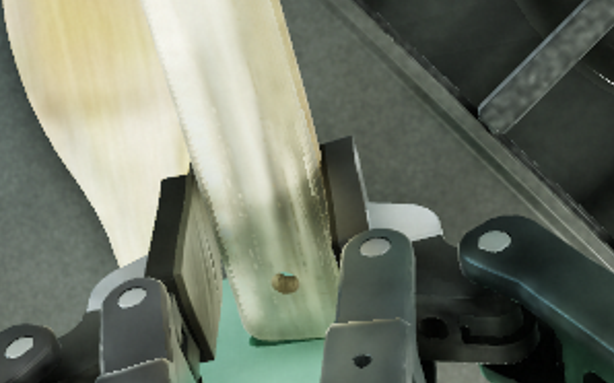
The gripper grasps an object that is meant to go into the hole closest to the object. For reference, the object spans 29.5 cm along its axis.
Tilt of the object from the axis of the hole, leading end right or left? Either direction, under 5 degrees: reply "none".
none

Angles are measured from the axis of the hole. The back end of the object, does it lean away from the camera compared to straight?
No
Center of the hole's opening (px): (304, 332)
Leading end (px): (302, 330)
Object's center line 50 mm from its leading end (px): (251, 164)
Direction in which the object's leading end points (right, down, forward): [0.24, 0.76, 0.61]
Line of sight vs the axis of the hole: 57.1 degrees
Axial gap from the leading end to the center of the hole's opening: 1.8 mm
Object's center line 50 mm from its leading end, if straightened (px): (239, 139)
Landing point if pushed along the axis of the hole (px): (304, 336)
